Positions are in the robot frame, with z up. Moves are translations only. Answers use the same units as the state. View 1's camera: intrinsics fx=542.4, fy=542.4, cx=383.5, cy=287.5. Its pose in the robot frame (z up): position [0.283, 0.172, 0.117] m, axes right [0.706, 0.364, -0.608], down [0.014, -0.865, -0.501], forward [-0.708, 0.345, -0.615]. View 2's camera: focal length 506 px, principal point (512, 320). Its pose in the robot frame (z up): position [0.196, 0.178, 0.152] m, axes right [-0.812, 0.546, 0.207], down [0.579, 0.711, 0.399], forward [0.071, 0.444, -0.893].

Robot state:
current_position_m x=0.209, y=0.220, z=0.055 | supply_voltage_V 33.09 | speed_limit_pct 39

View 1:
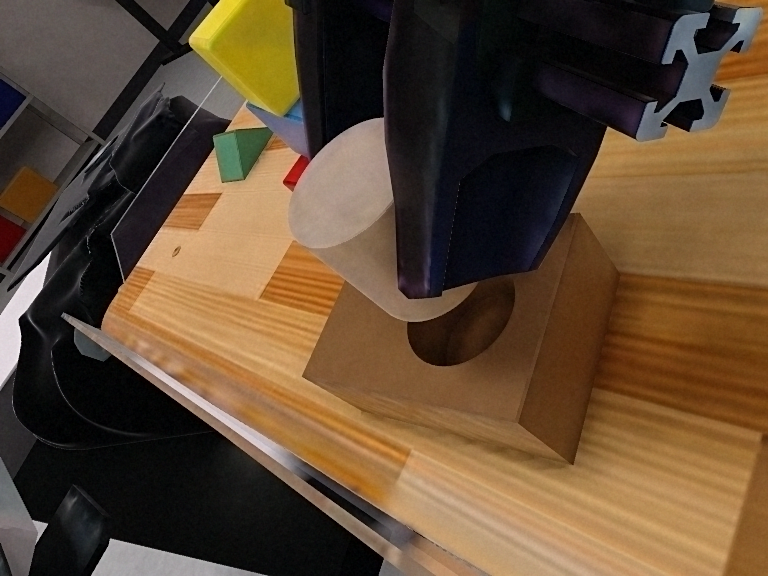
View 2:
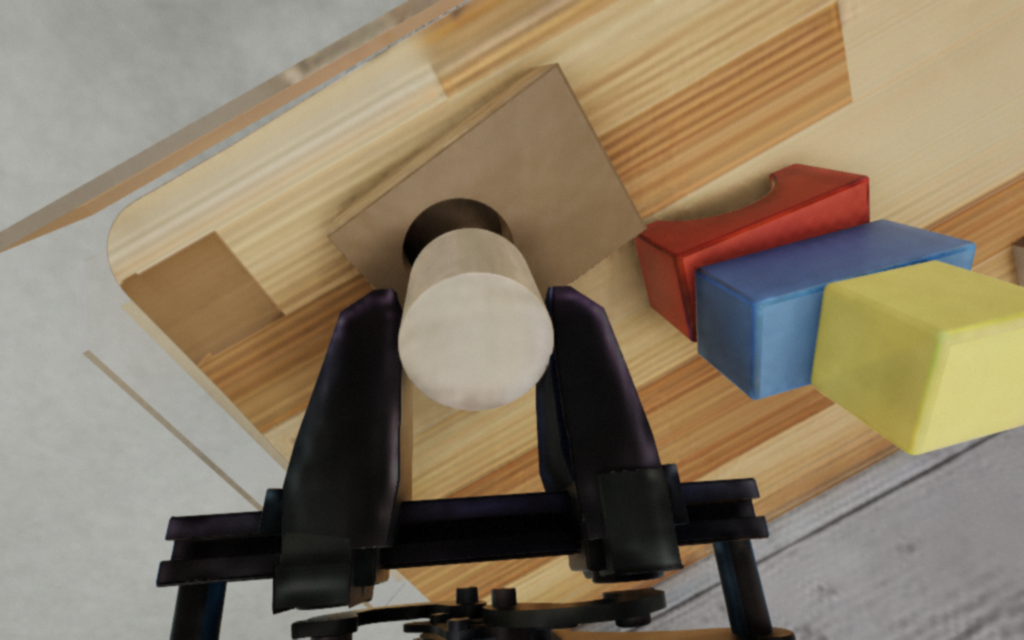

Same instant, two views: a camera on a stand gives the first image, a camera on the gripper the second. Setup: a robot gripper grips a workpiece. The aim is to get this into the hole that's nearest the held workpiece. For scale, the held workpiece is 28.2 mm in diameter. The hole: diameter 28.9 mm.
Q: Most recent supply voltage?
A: 33.09 V
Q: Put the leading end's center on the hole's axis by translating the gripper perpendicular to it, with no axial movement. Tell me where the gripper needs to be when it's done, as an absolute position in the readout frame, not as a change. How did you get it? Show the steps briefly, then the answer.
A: Now at x=0.209, y=0.220, z=0.055
Move by x=-0.001, y=-0.003, z=0.000
x: 0.209 - 0.001 = 0.208
y: 0.220 - 0.003 = 0.217
z: 0.055 + 0.000 = 0.055
=> x=0.208, y=0.217, z=0.055
